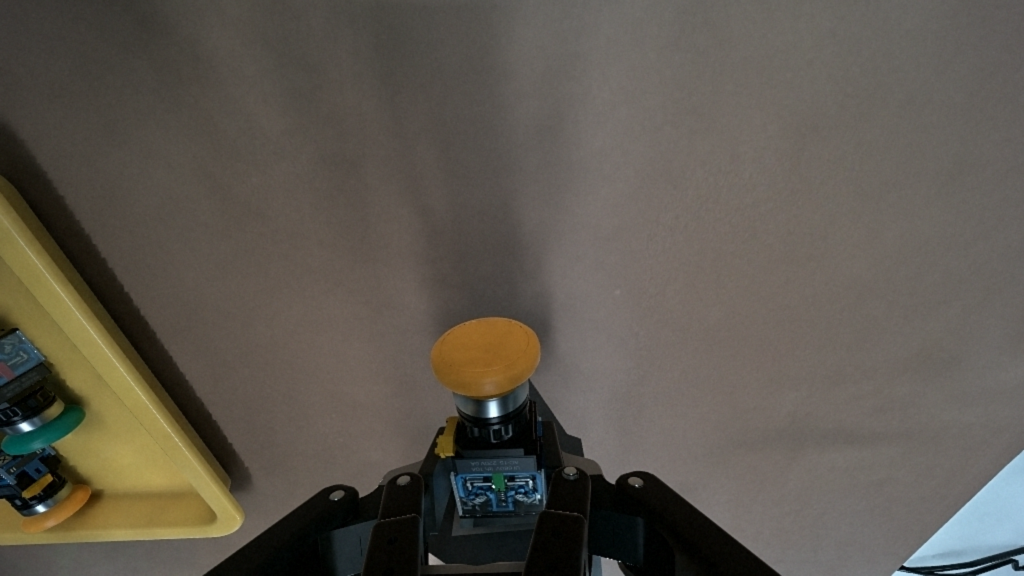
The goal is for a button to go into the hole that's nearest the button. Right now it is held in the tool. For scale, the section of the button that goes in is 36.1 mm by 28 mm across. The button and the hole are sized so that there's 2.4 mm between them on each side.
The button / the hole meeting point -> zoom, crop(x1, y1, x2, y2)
crop(300, 196, 680, 576)
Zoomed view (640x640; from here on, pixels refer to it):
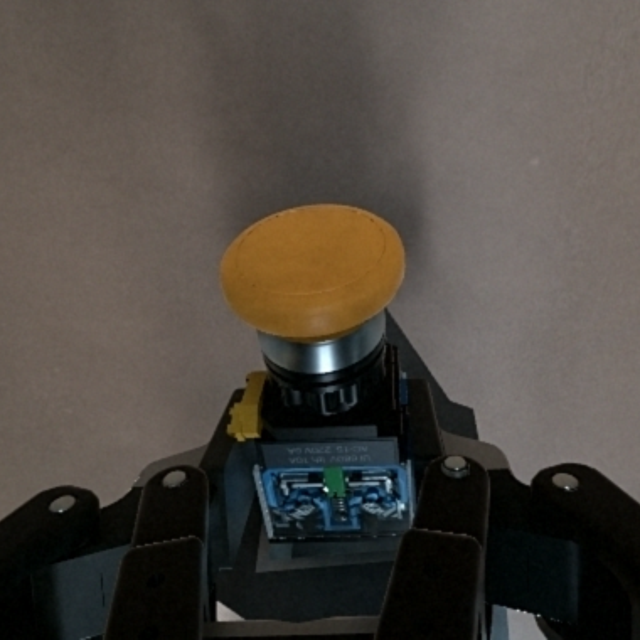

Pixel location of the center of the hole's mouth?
x=349, y=489

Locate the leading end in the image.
x=345, y=488

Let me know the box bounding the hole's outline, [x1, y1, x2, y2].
[268, 428, 430, 560]

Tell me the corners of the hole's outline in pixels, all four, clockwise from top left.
x=282, y=442, x=418, y=428, x=430, y=546, x=268, y=560

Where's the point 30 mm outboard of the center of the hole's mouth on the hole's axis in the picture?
x=328, y=419

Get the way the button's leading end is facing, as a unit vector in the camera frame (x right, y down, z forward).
[0.09, 0.90, 0.43]

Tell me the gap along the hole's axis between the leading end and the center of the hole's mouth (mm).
5.5

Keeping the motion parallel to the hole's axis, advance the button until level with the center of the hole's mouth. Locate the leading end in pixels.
x=348, y=500

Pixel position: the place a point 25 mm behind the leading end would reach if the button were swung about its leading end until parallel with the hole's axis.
x=327, y=429

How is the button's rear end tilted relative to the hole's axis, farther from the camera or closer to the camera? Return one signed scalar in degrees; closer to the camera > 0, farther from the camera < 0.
-2.6

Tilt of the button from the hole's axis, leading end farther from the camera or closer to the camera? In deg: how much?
2.6° closer

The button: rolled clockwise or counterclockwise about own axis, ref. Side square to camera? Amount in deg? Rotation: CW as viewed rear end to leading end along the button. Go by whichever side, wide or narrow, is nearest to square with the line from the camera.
10.3° clockwise

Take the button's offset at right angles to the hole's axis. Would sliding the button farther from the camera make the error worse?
No

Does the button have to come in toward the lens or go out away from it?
out

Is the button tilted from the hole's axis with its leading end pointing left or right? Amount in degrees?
5.5° left

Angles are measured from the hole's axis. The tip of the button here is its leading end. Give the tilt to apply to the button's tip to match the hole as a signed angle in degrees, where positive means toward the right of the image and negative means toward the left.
+5.5°

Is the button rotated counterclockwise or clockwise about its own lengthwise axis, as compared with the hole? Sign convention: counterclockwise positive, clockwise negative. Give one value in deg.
-1.0

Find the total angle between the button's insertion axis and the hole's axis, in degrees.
6.1
